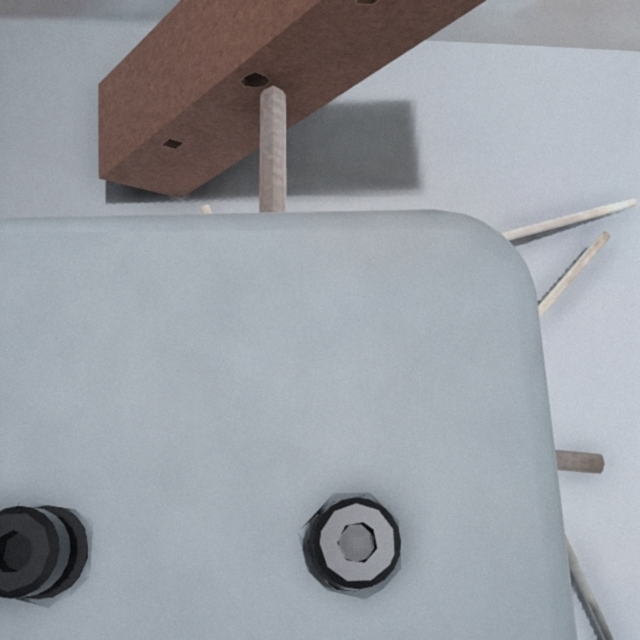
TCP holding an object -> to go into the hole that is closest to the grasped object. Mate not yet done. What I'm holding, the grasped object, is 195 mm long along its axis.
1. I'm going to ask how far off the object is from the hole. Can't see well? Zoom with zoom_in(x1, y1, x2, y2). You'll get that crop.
zoom_in(190, 50, 360, 220)
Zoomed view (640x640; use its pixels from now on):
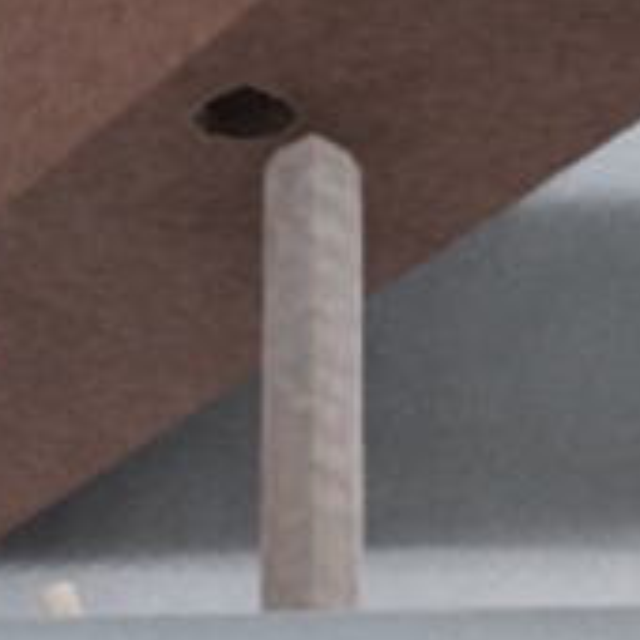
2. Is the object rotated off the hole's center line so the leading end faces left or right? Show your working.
Leading end at [312, 168]
30 mm back along its center line: [312, 516]
If it were straight, that would be at [336, 542]
The difference has a component of 22.3 px left
At about 13.95 px/mm, that's 22.3 / 13.95 = 1.6 mm
Its back end leans asin(1.6 / 30) = 3° that way, so its leading end points right
Final answer: Right
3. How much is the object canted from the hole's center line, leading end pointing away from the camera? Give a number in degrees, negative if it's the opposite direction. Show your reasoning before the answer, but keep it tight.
If it were straight, the object would be seen about 60° from end-on
It's seen about 52° from end-on
Its back end leans 60 - 52 = 8° closer to the camera, so its leading end points farther from the camera
Final answer: 8
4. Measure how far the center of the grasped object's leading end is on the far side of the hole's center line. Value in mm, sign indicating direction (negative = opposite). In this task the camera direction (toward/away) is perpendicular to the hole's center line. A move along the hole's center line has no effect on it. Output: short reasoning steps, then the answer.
Leading end at [312, 168], hole at [245, 117]
Gap along the axis ≈ 3.6 mm
Pushed straight in, it lands at [310, 125]
Its miss has a component of 10.8 px farther from the camera
Scale that way ≈ 7.24 px/mm
Offset = 10.8 / 7.24 = 1.5 mm
Final answer: 1.5
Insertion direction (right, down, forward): [-0.07, -0.97, 0.23]
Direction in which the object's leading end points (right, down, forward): [-0.02, -0.93, 0.36]
